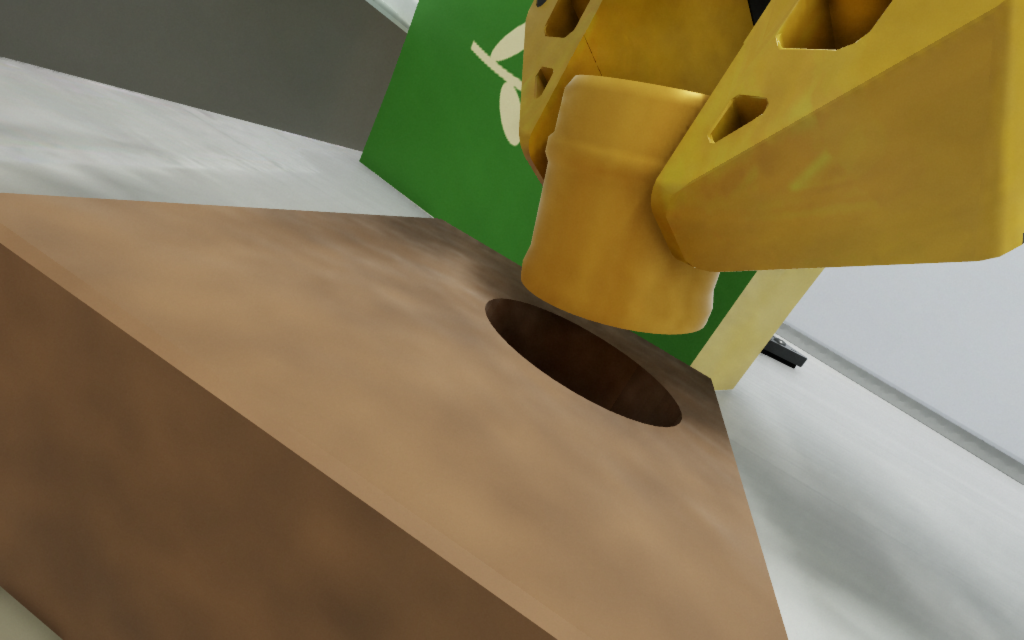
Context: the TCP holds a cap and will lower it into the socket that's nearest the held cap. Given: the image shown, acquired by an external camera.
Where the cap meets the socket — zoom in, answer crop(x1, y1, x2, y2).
crop(270, 0, 820, 550)
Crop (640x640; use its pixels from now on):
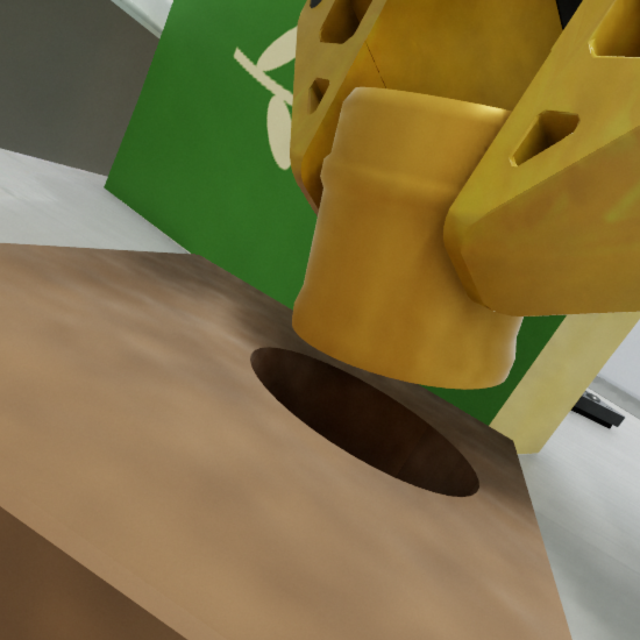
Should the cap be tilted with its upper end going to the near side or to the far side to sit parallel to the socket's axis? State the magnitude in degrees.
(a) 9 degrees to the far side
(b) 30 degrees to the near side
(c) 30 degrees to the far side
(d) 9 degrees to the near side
a
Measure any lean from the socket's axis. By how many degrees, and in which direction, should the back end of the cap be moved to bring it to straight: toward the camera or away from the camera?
9°, away from the camera
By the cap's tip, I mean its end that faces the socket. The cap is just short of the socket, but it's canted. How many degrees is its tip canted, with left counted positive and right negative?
-15°
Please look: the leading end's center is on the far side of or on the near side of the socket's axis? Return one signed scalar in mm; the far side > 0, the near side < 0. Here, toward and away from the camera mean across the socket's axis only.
9.4
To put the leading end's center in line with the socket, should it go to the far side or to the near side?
Near side
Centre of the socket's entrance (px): x=364, y=414
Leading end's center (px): x=398, y=342
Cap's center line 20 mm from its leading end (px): x=433, y=213
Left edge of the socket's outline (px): x=256, y=349
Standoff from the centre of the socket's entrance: 10.0 mm
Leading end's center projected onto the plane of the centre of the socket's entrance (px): x=365, y=396
